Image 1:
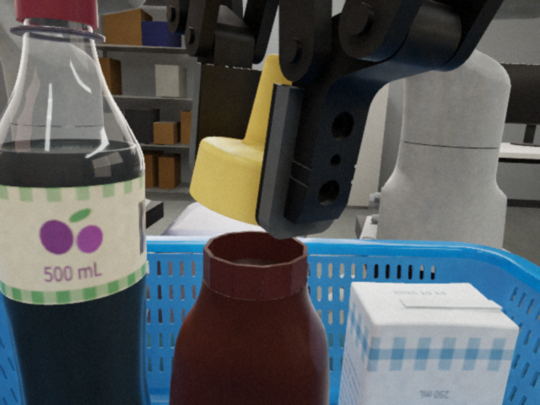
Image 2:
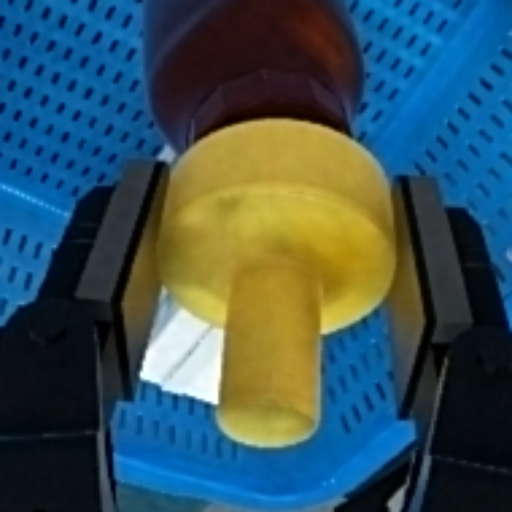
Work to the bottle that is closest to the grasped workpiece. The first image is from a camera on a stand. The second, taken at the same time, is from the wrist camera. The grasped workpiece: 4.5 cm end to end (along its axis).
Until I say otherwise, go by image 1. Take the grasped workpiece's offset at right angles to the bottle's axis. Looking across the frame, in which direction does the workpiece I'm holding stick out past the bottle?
To the left.
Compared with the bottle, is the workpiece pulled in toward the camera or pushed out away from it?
Pulled in
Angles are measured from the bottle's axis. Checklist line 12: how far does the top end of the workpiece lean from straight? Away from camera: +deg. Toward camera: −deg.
-2°
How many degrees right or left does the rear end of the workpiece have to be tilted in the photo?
13° left.
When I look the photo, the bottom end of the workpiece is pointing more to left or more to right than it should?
left
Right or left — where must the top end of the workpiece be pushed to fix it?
It must be pushed to the left.
